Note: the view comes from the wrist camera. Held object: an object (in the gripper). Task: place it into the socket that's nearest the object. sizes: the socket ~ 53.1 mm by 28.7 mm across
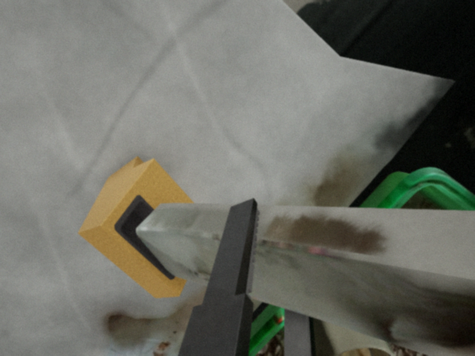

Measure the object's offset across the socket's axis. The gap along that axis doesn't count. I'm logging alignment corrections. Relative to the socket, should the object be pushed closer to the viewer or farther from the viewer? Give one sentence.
It should be pushed farther from the viewer.

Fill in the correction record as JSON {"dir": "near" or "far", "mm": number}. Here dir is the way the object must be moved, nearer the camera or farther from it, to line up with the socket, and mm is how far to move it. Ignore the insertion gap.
{"dir": "far", "mm": 2.6}

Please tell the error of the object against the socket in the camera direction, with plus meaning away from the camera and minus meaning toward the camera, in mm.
-2.6 mm

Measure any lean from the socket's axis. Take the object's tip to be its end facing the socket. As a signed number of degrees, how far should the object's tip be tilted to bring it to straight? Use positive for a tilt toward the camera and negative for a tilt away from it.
+9°

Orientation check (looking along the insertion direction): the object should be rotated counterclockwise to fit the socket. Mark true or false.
True

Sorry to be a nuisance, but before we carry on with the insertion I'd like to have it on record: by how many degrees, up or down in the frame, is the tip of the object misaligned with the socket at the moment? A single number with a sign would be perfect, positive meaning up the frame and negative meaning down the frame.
+12°

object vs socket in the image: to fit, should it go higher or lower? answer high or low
high
